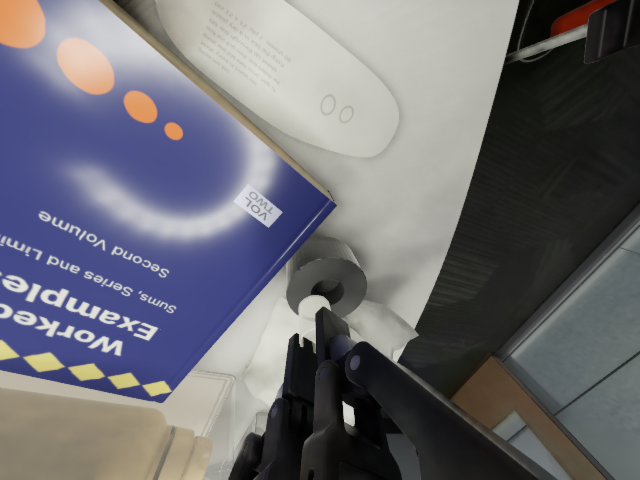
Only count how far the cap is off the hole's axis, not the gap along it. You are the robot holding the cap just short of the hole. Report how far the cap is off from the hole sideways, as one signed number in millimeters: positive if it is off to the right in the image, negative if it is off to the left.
-12 mm
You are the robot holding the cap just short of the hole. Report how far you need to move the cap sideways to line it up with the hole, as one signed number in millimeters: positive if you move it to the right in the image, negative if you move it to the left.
+12 mm
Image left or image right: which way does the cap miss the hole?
Image left
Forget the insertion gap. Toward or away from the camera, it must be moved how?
Away from the camera
